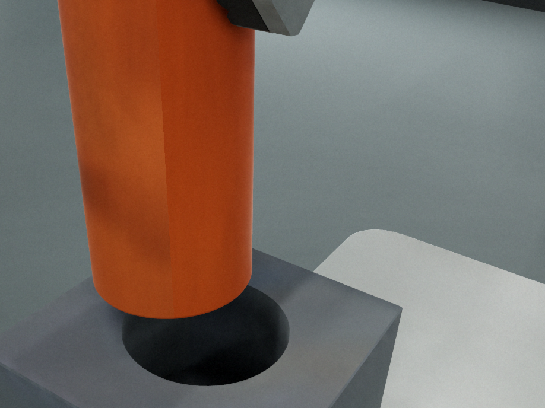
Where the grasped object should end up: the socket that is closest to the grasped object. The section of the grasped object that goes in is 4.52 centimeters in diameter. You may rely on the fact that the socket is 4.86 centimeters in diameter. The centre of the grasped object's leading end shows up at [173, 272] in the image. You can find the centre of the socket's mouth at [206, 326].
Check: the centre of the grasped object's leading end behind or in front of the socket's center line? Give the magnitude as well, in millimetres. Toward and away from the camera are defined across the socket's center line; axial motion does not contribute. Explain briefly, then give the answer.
Bottom at [173, 272], socket at [206, 326]
Gap along the axis ≈ 15.0 mm
Pushed straight in, it lands at [173, 313]
Its miss has a component of 12.7 px away from the viewer
Scale that way ≈ 2.12 px/mm
Offset = 12.7 / 2.12 = 6.0 mm
Final answer: behind, 6.0 mm
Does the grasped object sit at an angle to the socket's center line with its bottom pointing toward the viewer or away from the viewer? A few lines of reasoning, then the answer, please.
If it were straight, the grasped object would be seen about 55° from end-on
It's seen about 57° from end-on
Its tail end leans 57 - 55 = 2° away from the viewer, so its bottom points toward the viewer
Final answer: toward
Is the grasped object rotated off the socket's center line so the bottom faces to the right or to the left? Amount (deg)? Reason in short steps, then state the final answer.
Bottom at [173, 272]
50 mm back along its center line: [164, 107]
If it were straight, that would be at [176, 109]
The difference has a component of 12.1 px to the left
At about 4.01 px/mm, that's 12.1 / 4.01 = 3.0 mm
Its tail end leans asin(3.0 / 50) = 3° that way, so its bottom points to the right
Final answer: right, 3°
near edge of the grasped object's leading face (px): [170, 320]
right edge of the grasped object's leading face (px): [251, 270]
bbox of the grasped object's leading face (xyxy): [93, 233, 251, 319]
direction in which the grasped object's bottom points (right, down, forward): [-0.03, 0.87, 0.49]
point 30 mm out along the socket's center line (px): [211, 240]
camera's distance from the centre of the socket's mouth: 20.0 cm
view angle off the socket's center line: 51°
